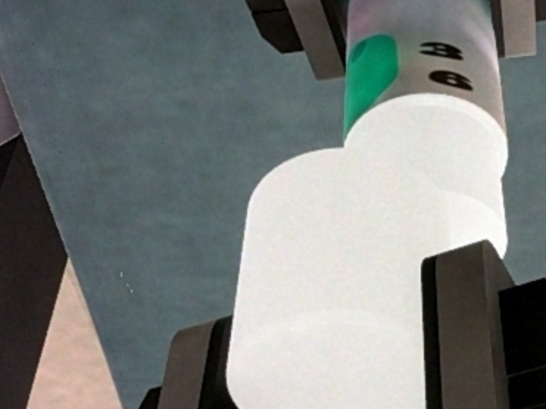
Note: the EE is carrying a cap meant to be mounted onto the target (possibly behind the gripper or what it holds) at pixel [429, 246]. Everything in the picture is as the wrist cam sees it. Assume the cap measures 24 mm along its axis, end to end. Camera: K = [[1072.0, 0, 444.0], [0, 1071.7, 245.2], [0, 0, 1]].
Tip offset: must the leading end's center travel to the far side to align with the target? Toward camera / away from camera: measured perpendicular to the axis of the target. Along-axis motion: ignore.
Yes
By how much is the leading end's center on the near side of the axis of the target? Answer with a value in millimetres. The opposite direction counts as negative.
11.5
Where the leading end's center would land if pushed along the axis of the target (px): [350, 182]
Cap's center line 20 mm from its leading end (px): [343, 359]
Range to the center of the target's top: 13.9 cm
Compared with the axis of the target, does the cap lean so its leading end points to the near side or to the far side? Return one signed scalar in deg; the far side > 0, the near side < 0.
0
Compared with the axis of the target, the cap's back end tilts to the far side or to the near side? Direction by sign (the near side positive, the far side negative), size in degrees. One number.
0
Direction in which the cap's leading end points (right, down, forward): [-0.03, -0.73, 0.68]
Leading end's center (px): [349, 221]
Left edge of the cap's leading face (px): [247, 221]
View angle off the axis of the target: 47°
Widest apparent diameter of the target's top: 157 px
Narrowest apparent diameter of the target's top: 106 px
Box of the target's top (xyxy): [350, 190, 507, 296]
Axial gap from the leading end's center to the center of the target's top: 6.7 mm
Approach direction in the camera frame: [-0.03, -0.73, 0.68]
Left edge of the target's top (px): [350, 246]
